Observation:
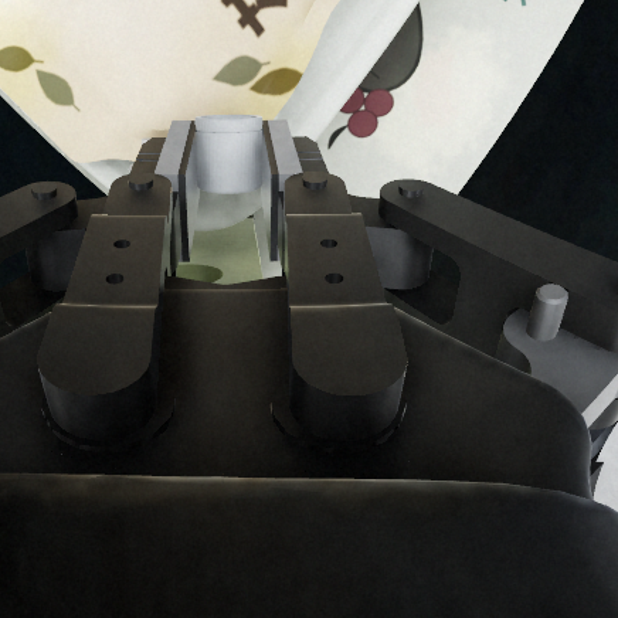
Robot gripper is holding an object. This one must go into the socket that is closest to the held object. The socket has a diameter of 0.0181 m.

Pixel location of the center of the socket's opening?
(189,274)

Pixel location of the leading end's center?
(229,188)

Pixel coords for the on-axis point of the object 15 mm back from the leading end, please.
(228,131)

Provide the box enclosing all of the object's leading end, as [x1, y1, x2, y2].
[196, 182, 262, 194]

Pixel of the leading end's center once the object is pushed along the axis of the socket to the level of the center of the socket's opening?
(230,278)

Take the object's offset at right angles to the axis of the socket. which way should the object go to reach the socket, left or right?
left

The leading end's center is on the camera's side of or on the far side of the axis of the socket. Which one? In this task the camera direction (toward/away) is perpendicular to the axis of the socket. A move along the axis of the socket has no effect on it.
Camera's side

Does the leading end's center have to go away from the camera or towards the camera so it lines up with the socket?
Away

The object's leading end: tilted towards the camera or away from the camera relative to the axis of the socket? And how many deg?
Away, 1°

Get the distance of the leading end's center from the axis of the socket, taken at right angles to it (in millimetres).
12 mm

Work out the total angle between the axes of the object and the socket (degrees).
1°
